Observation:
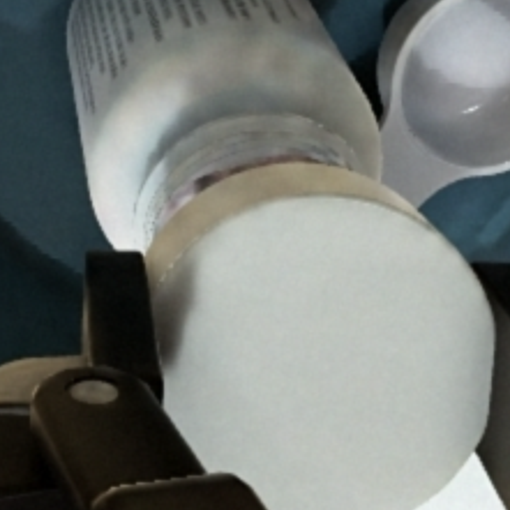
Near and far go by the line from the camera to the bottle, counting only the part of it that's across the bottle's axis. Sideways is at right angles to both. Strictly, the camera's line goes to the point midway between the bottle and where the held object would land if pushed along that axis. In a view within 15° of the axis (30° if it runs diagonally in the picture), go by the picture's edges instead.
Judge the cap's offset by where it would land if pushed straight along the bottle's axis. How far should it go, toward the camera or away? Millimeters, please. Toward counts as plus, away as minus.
-9 mm
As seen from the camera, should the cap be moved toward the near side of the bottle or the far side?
far
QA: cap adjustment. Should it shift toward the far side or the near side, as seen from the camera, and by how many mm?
Far side, 9 mm
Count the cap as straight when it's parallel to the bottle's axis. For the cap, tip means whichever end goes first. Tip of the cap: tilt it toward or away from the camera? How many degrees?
Toward, 18.9°
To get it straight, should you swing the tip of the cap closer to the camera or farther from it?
closer
